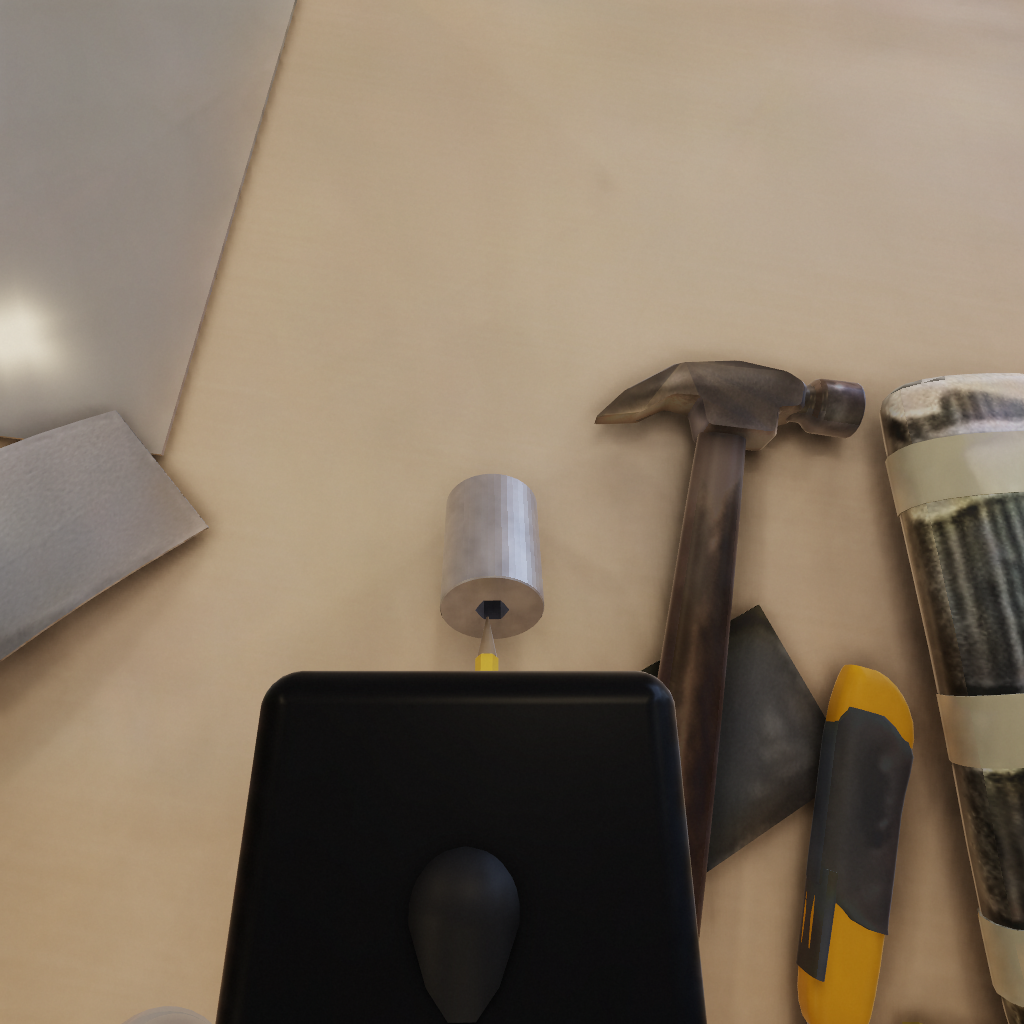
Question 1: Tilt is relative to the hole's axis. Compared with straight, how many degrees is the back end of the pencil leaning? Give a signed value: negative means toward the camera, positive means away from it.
+5°
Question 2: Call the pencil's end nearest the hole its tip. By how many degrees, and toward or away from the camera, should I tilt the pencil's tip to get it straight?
5 degrees, away from the camera.
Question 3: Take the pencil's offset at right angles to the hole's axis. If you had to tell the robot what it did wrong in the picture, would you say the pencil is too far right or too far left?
I'd say it's too far left.
